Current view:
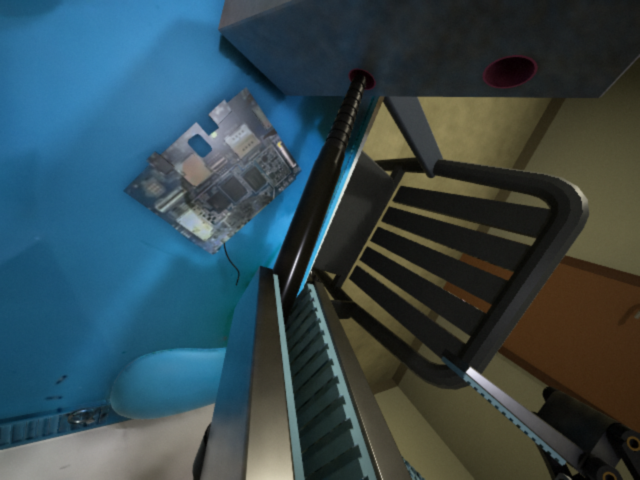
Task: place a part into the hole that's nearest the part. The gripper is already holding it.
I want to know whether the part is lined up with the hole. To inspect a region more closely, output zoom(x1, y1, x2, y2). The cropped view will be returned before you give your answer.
zoom(310, 40, 420, 150)
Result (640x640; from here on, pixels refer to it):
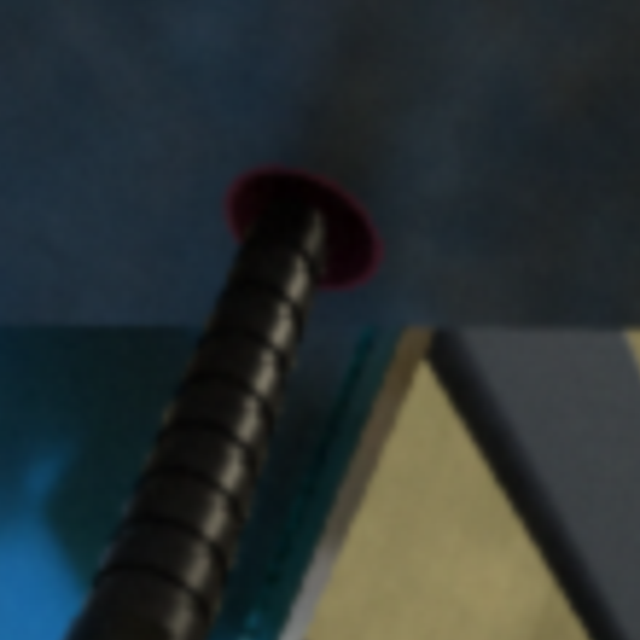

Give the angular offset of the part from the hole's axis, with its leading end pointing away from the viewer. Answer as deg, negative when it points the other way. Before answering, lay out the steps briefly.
If it were straight, the part would be seen about 60° from end-on
It's seen about 45° from end-on
Its rear end leans 60 - 45 = 15° toward the viewer, so its leading end points away from the viewer
=> 15

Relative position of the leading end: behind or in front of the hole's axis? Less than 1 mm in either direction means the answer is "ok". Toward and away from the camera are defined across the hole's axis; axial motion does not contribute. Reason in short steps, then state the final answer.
Leading end at (292, 229), hole at (302, 232)
Gap along the axis ≈ 1.2 mm
Pushed straight in, it lands at (299, 211)
Its miss has a component of 17.6 px toward the viewer
Scale that way ≈ 8.57 px/mm
Offset = 17.6 / 8.57 = 2.1 mm
=> in front
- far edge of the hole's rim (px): (285, 275)
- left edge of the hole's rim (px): (231, 198)
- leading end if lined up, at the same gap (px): (295, 249)
